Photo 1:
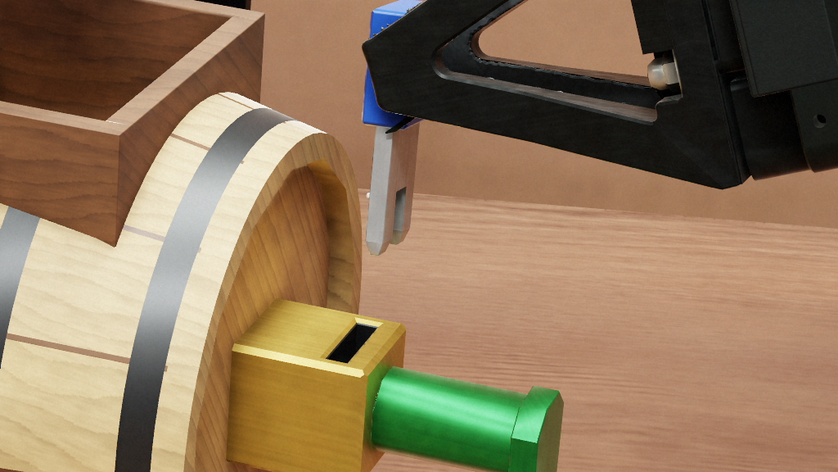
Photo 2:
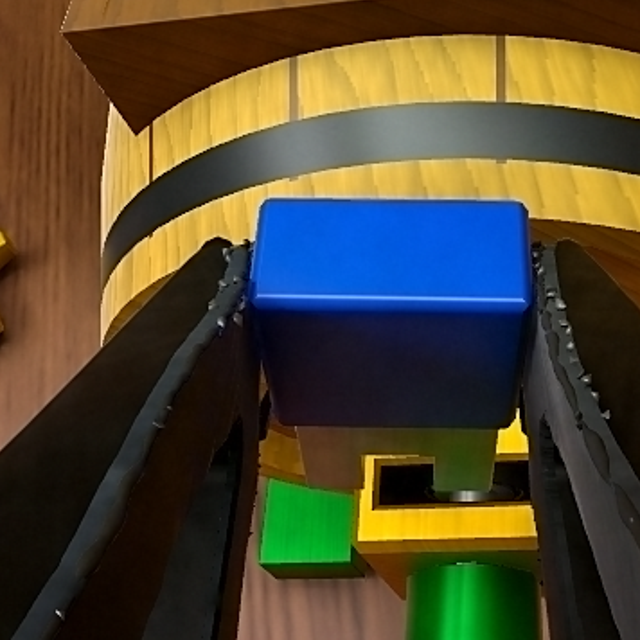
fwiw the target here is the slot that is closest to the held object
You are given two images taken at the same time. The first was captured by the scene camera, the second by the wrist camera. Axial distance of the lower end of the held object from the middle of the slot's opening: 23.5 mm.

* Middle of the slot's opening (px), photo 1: (351, 340)
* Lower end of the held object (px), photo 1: (386, 248)
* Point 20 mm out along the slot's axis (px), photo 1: (357, 253)
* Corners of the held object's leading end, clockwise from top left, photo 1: (366, 255), (392, 239), (406, 241), (380, 257)
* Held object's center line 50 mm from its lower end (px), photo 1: (408, 10)
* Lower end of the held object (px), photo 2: (399, 481)
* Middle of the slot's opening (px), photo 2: (456, 481)
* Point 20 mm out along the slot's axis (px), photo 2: (426, 427)
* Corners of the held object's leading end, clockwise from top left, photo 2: (315, 465), (484, 468), (485, 496), (313, 494)
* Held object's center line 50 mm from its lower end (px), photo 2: (392, 252)
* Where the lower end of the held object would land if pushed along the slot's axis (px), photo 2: (439, 538)
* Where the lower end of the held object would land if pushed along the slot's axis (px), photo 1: (379, 350)
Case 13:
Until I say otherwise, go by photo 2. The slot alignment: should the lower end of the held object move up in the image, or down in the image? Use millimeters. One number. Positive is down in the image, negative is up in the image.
-7
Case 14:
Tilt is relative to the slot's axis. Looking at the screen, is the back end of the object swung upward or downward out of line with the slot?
upward
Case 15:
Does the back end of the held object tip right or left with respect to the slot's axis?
Right
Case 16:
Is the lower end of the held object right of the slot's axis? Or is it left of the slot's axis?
Left
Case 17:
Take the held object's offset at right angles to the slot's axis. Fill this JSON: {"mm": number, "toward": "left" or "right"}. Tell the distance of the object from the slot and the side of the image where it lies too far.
{"mm": 2, "toward": "left"}
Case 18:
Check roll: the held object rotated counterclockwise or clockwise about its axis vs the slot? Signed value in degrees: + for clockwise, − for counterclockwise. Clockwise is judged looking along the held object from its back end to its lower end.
-1
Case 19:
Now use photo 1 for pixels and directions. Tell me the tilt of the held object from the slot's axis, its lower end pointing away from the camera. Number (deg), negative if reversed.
-12
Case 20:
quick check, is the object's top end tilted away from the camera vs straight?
yes
